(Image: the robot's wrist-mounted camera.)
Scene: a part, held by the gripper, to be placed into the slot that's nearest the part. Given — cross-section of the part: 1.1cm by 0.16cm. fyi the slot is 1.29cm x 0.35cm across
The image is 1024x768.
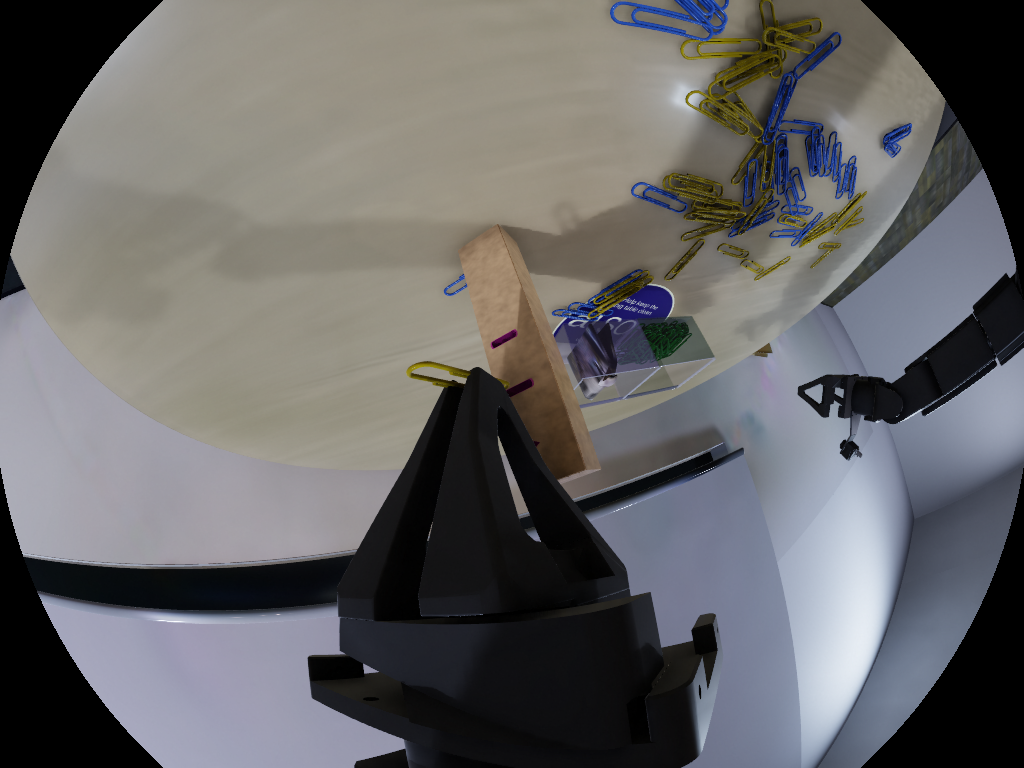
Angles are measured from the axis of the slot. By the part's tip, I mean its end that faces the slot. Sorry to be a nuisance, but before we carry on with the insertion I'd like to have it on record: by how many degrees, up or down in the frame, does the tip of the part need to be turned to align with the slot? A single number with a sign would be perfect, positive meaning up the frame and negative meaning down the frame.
-5°
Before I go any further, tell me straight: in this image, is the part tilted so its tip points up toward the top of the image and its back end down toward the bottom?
Yes
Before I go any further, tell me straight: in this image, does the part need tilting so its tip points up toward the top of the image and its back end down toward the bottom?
No
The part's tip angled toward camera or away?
away
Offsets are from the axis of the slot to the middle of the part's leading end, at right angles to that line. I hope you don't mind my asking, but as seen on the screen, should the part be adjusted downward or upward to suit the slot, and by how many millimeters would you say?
Upward, 2.6 mm
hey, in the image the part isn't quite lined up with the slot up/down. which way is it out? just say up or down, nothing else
down
